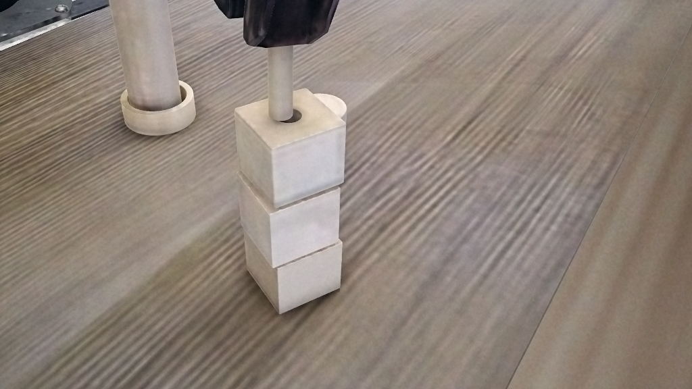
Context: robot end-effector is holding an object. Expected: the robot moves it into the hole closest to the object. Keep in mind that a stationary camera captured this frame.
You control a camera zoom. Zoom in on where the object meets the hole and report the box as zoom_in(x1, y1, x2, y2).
zoom_in(200, 30, 320, 150)
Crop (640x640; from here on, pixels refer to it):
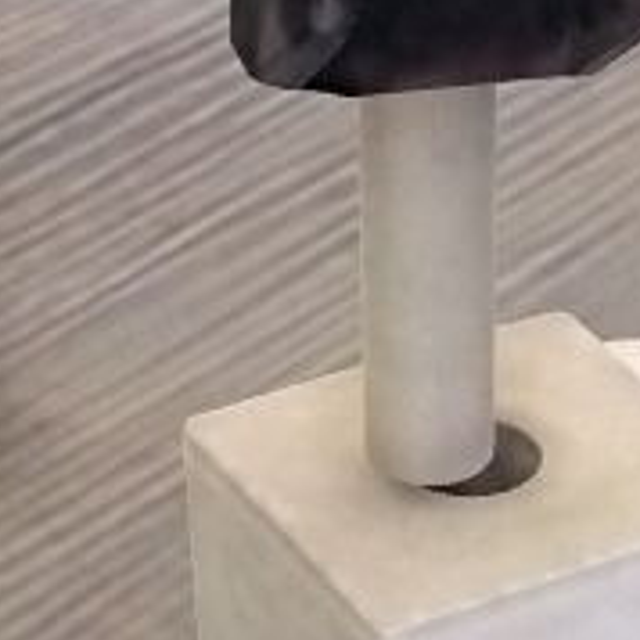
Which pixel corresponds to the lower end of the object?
(429, 453)
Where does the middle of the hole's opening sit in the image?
(471, 456)
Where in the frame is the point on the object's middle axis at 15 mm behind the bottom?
(428, 255)
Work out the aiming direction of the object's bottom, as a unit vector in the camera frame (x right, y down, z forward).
[-0.06, 0.77, 0.64]
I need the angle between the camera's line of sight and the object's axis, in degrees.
57.2
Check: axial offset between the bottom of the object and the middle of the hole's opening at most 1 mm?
yes
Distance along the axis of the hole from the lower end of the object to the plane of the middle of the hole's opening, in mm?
1 mm
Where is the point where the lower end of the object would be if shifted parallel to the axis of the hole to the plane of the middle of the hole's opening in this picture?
(429, 462)
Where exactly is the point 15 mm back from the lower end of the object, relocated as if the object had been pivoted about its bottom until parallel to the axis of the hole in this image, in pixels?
(422, 254)
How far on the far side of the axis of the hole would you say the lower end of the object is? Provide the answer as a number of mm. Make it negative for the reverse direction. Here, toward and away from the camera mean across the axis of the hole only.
-1
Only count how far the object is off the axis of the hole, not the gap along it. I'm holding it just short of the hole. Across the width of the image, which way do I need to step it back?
To the right.
